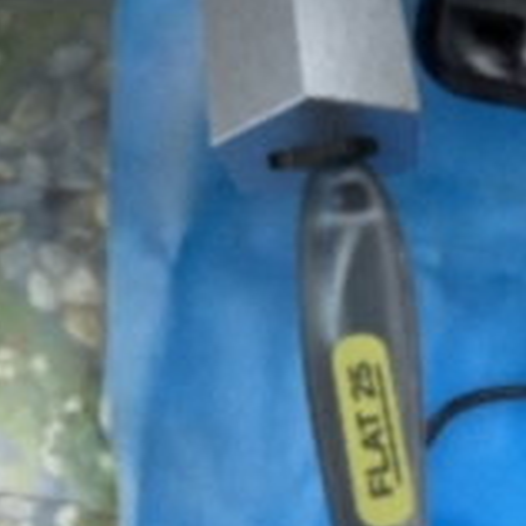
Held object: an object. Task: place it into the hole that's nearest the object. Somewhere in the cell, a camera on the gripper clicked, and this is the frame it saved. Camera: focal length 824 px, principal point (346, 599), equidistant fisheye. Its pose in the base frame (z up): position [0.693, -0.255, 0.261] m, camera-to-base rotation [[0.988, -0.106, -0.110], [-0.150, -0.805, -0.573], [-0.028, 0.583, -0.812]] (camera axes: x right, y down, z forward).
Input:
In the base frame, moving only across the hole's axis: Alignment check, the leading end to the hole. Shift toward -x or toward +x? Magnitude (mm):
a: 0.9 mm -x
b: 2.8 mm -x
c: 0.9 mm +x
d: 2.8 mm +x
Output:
b
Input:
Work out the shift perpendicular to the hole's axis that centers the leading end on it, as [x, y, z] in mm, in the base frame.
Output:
[-2.8, 0.2, 0.3]
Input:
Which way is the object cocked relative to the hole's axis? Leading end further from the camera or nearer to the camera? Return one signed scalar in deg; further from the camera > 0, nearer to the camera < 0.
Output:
5
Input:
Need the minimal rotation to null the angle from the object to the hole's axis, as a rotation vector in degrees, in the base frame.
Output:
[5, 0, 0]
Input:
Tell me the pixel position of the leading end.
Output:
(337, 155)
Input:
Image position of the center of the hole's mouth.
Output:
(322, 154)
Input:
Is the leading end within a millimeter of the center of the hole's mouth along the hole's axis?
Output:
yes
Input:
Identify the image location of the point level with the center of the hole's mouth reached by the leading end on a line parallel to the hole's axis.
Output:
(337, 152)
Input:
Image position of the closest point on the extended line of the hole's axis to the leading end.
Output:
(322, 156)
